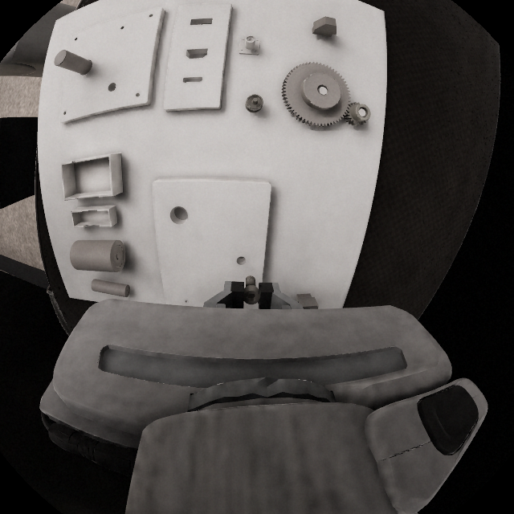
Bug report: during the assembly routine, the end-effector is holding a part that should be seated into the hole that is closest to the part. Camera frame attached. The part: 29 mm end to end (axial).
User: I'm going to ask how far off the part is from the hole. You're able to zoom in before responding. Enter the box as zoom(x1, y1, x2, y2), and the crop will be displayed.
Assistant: zoom(200, 230, 300, 330)
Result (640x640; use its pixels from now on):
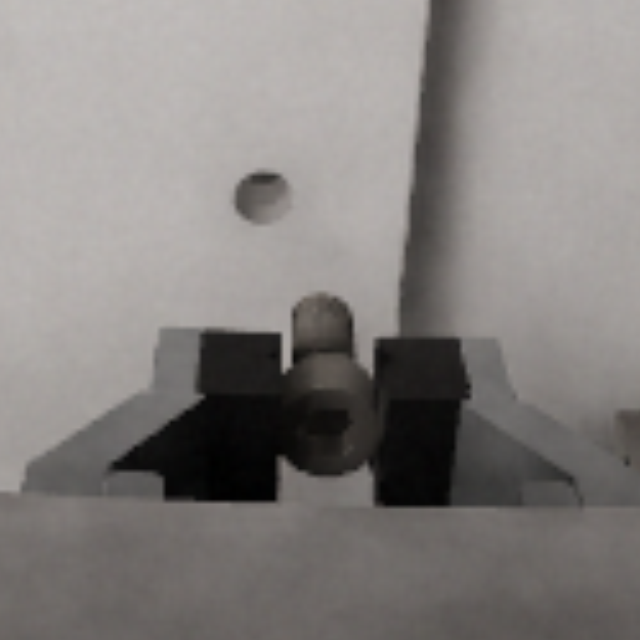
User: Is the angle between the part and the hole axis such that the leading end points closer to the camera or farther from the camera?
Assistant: Farther
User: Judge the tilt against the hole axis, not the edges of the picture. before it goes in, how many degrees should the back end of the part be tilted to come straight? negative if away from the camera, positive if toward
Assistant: -4°
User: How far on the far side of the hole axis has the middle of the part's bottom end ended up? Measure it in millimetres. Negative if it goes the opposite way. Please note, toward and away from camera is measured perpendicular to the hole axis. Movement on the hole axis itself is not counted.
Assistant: 2
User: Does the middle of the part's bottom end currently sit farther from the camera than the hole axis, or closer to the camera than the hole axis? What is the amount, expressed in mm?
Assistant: 2 mm farther
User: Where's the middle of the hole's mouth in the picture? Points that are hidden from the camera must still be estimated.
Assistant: (263, 199)
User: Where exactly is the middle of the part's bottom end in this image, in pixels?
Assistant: (322, 318)
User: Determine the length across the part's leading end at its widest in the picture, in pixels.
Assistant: 62
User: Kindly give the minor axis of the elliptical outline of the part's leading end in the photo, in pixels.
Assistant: 53
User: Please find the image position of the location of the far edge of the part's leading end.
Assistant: (323, 345)
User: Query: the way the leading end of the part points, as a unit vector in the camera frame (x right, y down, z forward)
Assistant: [-0.05, -0.38, 0.92]
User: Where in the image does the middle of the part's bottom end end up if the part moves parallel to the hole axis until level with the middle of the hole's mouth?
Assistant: (312, 210)
